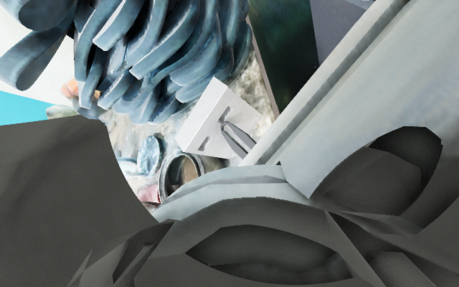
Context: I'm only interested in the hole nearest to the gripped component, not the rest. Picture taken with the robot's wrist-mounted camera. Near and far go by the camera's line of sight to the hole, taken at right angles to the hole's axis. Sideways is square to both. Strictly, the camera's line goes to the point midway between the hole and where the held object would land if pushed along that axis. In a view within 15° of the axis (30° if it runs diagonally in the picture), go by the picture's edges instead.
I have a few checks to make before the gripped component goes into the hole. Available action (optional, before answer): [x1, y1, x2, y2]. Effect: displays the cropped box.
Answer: [180, 90, 280, 190]
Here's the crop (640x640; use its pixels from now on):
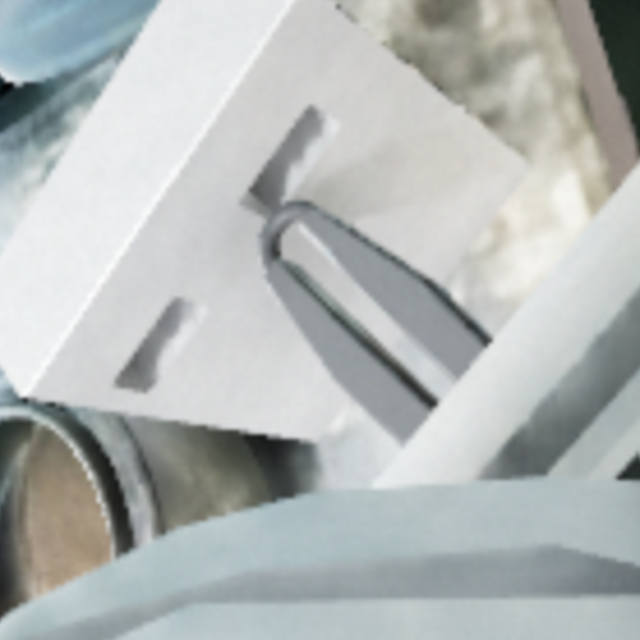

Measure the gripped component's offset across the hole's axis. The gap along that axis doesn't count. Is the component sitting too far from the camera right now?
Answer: Yes

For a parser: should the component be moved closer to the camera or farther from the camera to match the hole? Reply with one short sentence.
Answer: It should be moved closer to the camera.

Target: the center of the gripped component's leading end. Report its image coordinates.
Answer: (269, 217)

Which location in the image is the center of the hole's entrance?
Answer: (290, 164)

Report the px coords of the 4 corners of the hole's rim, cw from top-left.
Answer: (308, 102), (342, 124), (273, 221), (236, 205)

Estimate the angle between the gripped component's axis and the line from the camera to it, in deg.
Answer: 49°

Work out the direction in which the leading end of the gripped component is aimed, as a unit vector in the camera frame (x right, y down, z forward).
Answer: [-0.57, -0.61, 0.56]

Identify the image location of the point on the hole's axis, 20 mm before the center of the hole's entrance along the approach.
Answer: (359, 227)

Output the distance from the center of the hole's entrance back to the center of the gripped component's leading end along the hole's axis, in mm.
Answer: 1 mm

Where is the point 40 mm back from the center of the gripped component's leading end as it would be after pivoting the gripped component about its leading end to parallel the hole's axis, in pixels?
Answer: (413, 355)

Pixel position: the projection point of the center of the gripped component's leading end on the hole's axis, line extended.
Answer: (293, 167)

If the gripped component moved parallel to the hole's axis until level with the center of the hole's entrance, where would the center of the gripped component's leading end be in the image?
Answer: (266, 214)

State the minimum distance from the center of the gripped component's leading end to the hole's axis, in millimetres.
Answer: 10 mm
